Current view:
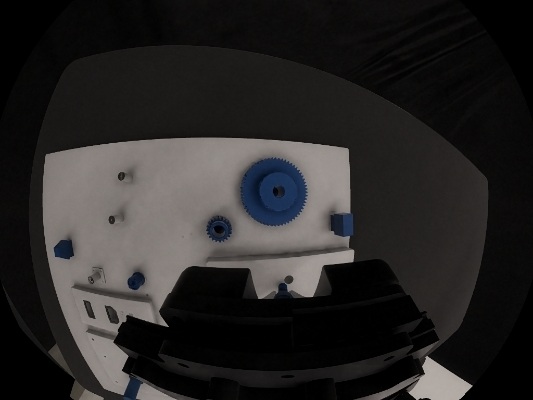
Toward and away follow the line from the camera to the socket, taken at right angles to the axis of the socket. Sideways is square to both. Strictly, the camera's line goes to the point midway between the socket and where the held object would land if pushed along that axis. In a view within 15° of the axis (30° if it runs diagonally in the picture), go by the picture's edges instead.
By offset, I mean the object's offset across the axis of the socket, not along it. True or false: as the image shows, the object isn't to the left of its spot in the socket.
False
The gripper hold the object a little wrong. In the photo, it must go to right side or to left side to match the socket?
Right side
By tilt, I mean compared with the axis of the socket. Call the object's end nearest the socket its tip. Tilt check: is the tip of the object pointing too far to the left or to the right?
right
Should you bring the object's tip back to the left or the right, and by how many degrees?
The left, 13°
